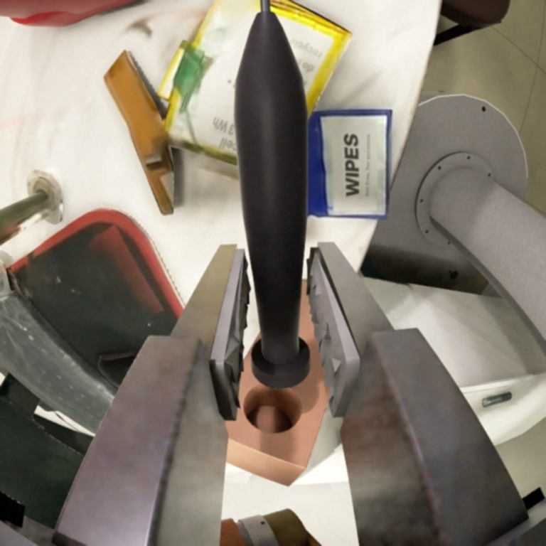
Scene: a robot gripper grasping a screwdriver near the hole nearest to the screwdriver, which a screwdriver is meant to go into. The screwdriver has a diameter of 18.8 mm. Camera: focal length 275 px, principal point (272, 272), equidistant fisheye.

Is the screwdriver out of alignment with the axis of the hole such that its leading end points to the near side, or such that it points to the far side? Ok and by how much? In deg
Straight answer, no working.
Near side, 2 degrees
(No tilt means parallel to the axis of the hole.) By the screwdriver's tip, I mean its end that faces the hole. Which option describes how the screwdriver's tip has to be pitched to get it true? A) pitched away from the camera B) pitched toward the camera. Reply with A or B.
A
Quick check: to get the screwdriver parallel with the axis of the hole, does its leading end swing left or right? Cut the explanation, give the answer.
Left
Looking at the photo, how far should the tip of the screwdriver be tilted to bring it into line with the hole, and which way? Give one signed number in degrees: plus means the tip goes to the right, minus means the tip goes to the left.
-9°
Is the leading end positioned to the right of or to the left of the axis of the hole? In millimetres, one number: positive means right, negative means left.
-0.2
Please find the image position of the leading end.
(281, 369)
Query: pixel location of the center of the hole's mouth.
(272, 406)
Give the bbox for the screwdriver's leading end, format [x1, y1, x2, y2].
[253, 349, 308, 391]
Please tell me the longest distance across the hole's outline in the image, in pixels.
59 px
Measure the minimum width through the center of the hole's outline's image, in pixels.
51 px
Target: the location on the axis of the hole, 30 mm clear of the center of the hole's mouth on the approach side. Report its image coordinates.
(282, 366)
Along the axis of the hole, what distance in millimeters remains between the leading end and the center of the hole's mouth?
27.8 mm
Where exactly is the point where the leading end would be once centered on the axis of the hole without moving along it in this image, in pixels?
(281, 369)
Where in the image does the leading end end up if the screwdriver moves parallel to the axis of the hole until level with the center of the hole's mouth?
(272, 405)
